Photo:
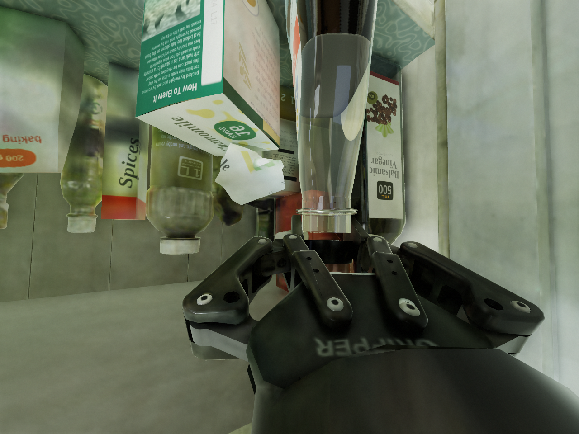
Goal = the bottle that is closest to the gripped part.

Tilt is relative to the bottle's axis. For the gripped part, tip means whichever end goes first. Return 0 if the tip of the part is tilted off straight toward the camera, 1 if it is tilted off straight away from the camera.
1
